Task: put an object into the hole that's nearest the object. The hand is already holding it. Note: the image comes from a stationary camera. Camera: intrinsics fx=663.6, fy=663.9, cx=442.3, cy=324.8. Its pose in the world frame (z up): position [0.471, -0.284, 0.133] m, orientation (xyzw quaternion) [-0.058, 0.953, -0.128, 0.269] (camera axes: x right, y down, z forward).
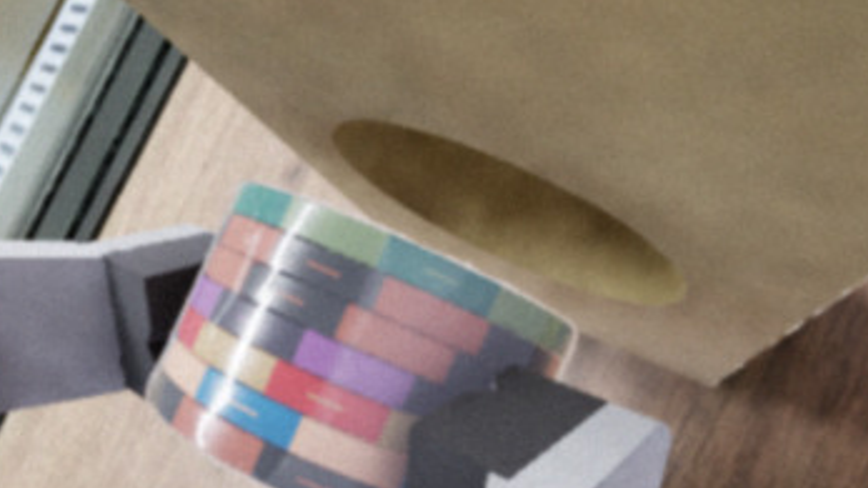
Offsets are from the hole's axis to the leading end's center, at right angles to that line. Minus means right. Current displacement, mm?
7.7 mm

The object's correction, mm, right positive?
7.7 mm

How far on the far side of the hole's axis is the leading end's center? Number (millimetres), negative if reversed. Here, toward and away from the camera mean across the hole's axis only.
1.6

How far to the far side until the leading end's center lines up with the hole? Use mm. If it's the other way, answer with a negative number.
-1.6

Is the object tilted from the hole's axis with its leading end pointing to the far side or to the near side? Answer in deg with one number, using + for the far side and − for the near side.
-2

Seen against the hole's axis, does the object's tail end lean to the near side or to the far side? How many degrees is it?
2° to the far side

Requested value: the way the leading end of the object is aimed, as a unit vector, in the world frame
[-0.30, -0.95, 0.04]

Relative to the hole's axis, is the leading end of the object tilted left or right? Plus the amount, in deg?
2° left

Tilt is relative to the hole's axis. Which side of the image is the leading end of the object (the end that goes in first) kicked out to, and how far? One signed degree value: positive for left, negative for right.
2°

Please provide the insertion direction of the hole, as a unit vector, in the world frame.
[-0.30, -0.95, 0.00]

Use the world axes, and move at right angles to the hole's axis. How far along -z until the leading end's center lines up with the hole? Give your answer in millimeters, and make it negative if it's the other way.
3.2

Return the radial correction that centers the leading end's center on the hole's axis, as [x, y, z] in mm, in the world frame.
[-6.8, 2.1, -3.2]
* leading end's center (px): x=414, y=257
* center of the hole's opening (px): x=504, y=223
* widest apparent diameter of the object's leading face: 373 px
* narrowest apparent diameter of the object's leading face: 35 px
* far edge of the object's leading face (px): x=415, y=271
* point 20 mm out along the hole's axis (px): x=428, y=384
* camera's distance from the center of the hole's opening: 7.6 cm
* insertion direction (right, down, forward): [0.42, -0.90, 0.05]
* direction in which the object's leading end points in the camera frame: [0.40, -0.92, 0.01]
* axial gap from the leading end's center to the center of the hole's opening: 7.6 mm
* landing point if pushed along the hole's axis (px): x=442, y=197
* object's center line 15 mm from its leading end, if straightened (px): x=357, y=376
